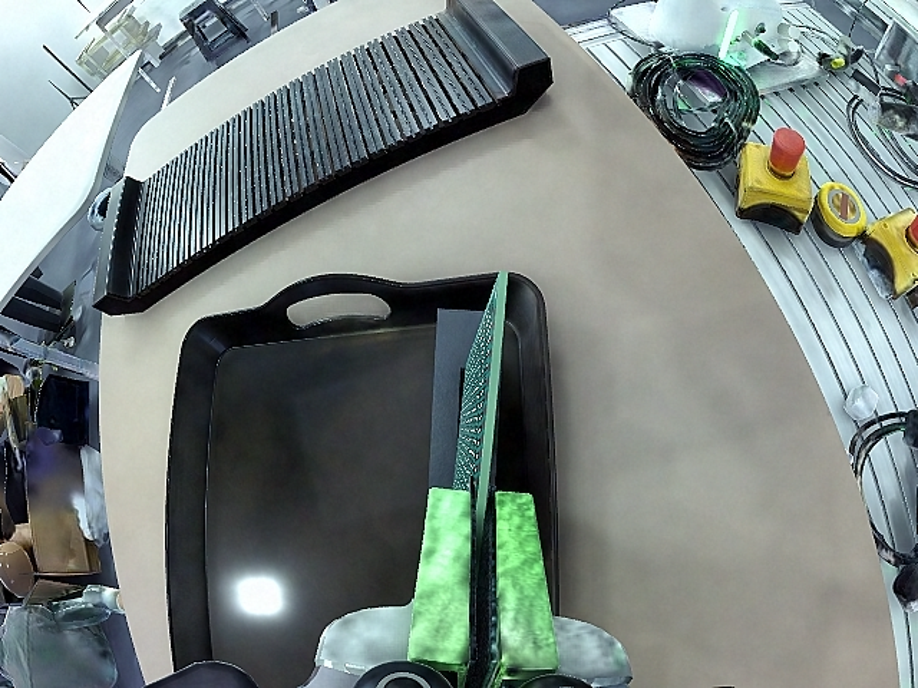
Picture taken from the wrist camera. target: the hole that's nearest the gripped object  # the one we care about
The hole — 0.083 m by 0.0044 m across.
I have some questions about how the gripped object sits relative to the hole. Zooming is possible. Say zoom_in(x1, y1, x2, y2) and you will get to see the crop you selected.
zoom_in(320, 320, 660, 660)
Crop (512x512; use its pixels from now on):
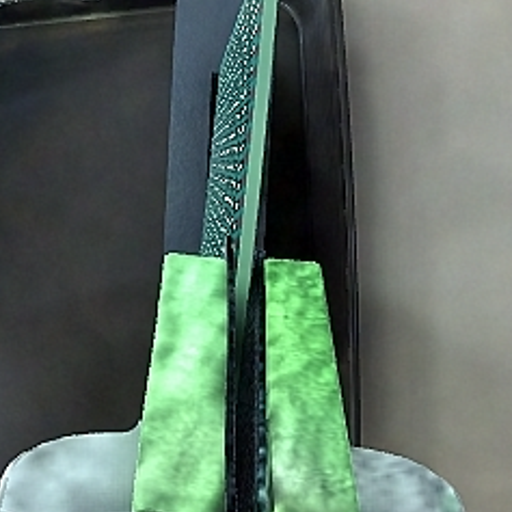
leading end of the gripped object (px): (208, 204)
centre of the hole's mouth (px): (212, 213)
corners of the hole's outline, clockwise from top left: (211, 72), (226, 72), (213, 350), (199, 350)
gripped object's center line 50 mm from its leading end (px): (216, 218)
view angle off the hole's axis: 5°
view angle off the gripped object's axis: 4°
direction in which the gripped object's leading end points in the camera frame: [-0.04, 0.19, 0.98]

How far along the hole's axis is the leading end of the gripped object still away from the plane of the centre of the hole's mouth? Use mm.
Unclear from nearly end-on: roughly 0 to 10 mm. A side view would settle it.
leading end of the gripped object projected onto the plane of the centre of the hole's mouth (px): (208, 204)

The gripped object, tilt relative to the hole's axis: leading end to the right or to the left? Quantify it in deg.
right, 1°

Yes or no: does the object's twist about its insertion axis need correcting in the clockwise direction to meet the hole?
No

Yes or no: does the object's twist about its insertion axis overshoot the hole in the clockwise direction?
Yes

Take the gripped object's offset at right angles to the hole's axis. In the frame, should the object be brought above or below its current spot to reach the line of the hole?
Below

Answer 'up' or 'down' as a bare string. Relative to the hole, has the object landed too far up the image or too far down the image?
up

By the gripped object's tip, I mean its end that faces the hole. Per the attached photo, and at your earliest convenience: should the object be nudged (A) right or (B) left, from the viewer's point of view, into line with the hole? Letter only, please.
A

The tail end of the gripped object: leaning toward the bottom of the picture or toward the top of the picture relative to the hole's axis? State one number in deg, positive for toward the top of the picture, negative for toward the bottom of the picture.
-1
